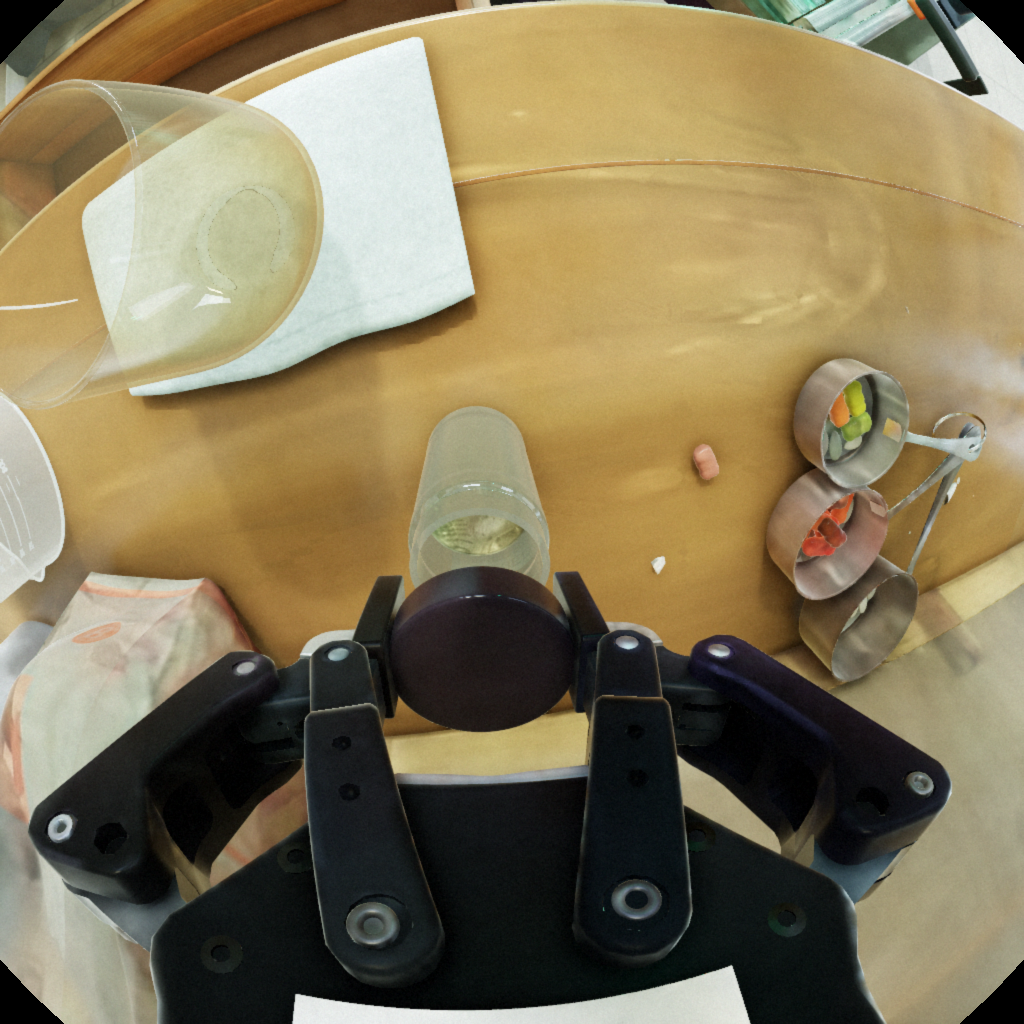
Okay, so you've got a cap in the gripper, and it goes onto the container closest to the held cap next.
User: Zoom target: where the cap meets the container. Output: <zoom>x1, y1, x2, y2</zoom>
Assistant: <zoom>290, 440, 620, 770</zoom>
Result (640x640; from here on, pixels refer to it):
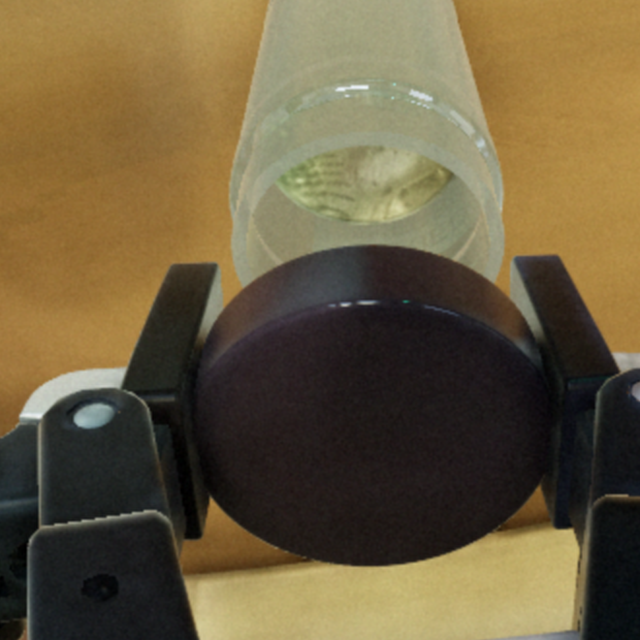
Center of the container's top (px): x=368, y=252
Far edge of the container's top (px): x=372, y=353
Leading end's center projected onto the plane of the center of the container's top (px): x=366, y=296
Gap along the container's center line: 19.2 mm
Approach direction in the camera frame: [-0.08, -0.49, 0.87]
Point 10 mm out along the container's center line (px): x=370, y=297
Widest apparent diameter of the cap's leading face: 341 px
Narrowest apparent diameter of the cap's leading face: 262 px
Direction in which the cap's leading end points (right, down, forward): [-0.08, -0.41, 0.91]
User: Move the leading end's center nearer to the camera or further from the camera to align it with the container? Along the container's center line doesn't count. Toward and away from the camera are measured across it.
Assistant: Nearer
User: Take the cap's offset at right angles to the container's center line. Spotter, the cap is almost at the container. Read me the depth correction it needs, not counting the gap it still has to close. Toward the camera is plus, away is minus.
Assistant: +8.0 mm
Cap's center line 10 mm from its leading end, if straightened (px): x=373, y=447
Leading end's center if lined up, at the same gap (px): x=372, y=344
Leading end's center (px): x=370, y=389
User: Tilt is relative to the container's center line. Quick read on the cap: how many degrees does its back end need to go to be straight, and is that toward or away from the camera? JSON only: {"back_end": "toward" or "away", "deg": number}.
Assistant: {"back_end": "away", "deg": 5.3}
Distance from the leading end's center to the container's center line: 8.0 mm
